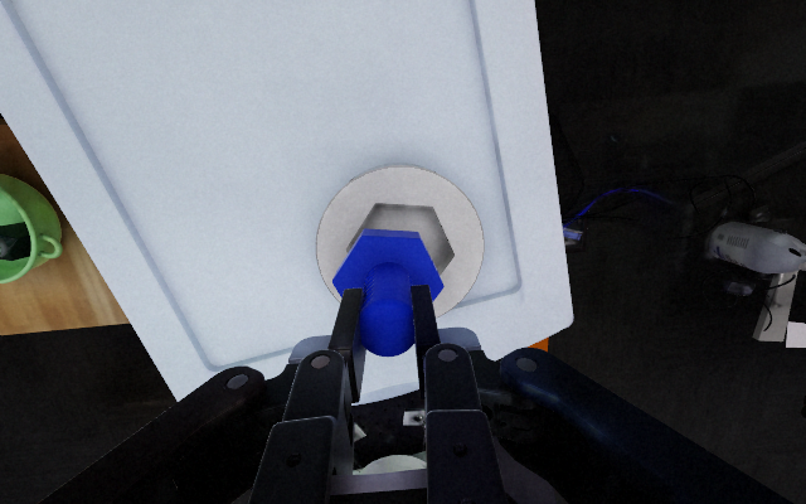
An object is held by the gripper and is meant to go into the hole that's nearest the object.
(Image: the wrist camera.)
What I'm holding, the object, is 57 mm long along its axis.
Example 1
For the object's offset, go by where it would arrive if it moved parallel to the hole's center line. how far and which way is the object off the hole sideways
6.8 mm left
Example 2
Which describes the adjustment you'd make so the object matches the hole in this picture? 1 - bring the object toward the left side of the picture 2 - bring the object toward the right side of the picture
2
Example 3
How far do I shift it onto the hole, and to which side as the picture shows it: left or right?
6.8 mm to the right
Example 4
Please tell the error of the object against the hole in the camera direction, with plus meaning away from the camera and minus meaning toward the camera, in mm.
+7.1 mm
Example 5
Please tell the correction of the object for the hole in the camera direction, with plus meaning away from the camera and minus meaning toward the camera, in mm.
-7.1 mm
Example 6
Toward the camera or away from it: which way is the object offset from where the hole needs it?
Away
